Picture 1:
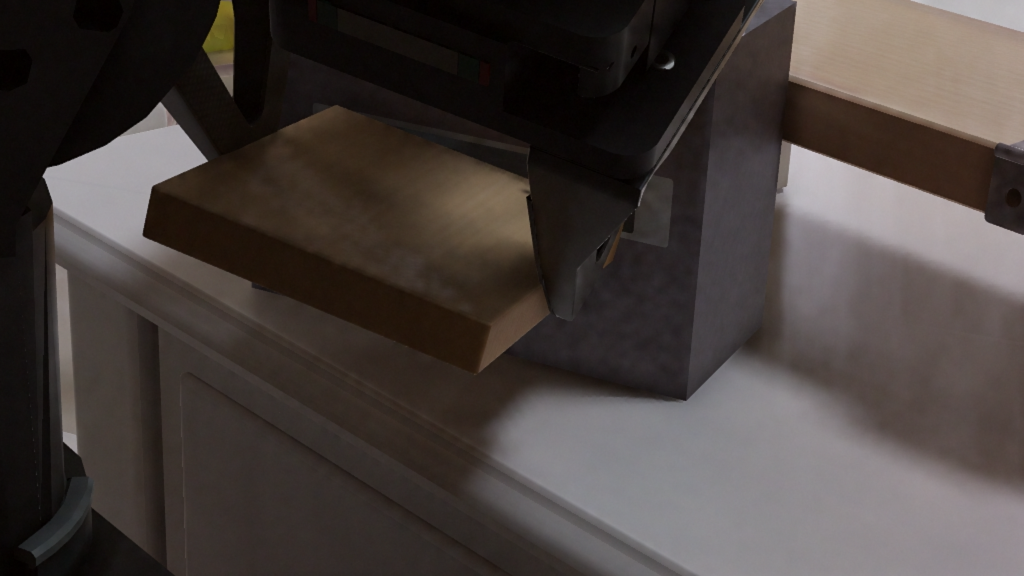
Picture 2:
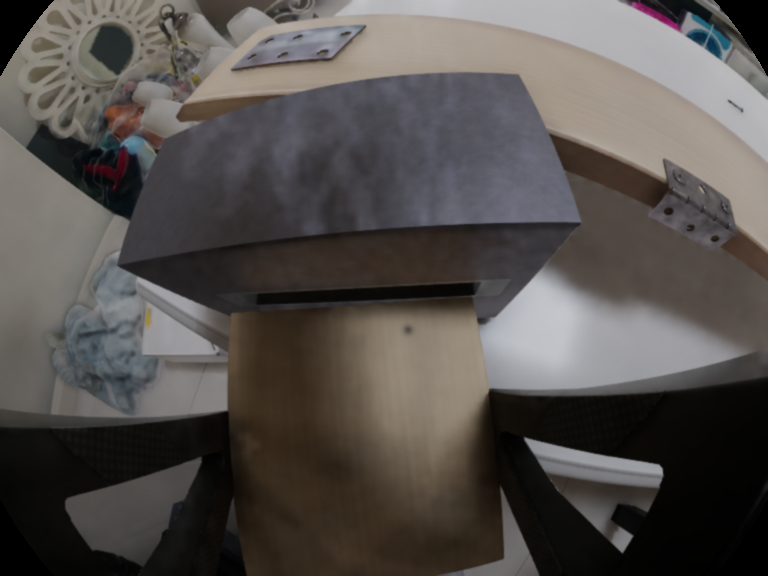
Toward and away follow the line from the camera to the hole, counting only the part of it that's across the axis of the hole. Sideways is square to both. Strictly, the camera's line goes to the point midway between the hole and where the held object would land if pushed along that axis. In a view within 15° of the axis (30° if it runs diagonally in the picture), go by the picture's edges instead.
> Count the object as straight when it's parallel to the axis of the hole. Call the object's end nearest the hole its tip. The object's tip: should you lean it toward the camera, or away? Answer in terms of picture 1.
toward
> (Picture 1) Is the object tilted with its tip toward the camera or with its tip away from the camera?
It's tilted 7.4° with its tip away from the camera.
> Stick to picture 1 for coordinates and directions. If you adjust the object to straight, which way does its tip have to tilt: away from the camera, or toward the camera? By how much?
Toward the camera, 7.4 degrees
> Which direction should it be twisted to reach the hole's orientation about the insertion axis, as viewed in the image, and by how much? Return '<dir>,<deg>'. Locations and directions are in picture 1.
counterclockwise,10.7
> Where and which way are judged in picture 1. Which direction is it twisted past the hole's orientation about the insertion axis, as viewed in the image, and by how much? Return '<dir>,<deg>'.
clockwise,10.7
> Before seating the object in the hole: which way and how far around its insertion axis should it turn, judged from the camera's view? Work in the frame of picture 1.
counterclockwise 10.7°
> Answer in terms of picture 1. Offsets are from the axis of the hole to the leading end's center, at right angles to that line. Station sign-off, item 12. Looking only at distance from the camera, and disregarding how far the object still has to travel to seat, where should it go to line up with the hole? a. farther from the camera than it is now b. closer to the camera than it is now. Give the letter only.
b
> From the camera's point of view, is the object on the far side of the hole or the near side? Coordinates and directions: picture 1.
The far side
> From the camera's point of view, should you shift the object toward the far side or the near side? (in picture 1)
The near side
